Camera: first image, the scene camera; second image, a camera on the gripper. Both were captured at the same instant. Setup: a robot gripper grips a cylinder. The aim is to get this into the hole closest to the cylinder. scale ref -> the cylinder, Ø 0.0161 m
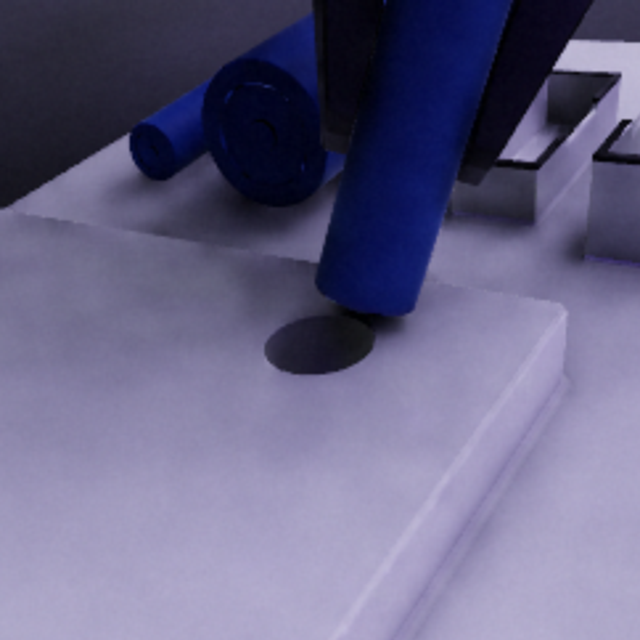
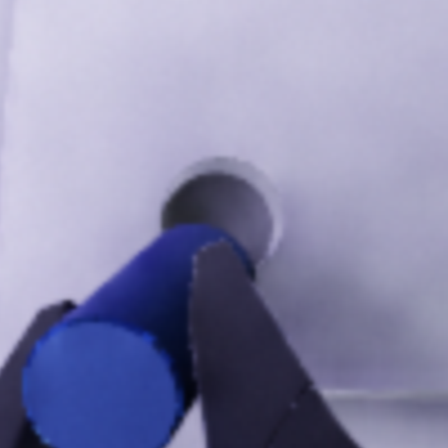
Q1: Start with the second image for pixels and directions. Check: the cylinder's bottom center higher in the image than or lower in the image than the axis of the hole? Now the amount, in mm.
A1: 9.1 mm lower
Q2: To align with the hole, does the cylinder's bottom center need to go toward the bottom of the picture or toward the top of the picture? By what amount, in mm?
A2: 9.1 mm up
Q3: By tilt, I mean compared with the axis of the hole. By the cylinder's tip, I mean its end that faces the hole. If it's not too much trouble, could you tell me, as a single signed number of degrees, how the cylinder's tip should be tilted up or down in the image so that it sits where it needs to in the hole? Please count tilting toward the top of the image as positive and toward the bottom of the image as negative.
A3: -17°
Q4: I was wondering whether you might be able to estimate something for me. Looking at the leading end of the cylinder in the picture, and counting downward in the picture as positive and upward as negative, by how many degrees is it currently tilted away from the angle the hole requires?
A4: -17°
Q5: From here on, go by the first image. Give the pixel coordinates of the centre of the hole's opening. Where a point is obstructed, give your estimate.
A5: (318, 343)
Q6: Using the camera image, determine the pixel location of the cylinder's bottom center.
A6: (364, 296)
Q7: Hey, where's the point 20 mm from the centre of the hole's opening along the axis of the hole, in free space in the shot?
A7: (304, 220)
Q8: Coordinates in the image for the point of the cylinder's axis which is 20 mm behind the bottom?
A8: (400, 166)
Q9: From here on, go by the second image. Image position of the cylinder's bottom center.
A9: (197, 281)
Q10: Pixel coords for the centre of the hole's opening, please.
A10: (222, 217)
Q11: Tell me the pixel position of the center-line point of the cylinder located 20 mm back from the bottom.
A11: (165, 319)
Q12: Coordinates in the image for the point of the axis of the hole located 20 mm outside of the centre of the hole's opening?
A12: (233, 199)
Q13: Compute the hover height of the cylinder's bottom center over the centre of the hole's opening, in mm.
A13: 3.7
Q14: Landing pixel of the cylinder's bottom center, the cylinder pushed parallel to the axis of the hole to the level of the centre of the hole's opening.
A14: (196, 283)
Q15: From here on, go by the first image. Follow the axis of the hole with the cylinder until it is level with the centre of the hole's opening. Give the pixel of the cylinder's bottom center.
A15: (365, 317)
